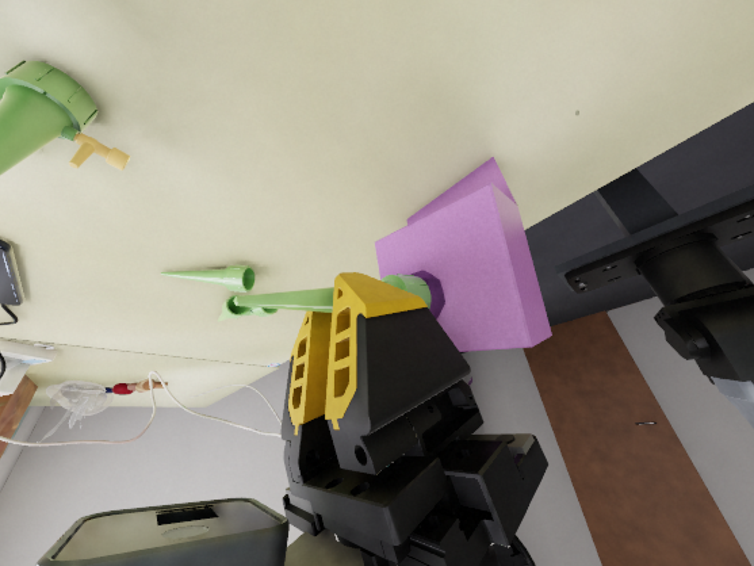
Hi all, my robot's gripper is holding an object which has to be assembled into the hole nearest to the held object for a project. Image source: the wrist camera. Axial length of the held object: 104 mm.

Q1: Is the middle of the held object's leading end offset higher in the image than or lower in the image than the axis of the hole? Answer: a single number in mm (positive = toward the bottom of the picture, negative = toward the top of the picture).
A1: +0.4

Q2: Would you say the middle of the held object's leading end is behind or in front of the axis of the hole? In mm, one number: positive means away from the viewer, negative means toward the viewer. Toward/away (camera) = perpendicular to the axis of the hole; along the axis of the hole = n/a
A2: +2.8

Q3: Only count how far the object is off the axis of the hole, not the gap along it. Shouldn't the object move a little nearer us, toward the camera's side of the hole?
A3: Yes

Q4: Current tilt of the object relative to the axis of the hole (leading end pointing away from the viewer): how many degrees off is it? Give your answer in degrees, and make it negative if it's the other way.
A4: -5.9

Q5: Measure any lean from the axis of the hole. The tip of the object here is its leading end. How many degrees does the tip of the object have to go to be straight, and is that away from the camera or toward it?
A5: 5.9°, away from the camera

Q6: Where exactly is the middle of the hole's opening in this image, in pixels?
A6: (419, 298)

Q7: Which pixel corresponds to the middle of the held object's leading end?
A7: (412, 298)

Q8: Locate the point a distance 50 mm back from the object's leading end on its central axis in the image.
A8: (349, 299)

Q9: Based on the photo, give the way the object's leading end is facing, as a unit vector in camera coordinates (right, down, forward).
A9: [0.77, 0.01, 0.64]

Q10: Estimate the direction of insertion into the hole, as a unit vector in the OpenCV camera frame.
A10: [0.70, 0.01, 0.72]

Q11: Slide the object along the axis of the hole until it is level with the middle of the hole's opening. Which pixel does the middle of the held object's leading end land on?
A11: (416, 298)

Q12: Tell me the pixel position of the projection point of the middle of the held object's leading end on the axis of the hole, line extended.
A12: (416, 298)
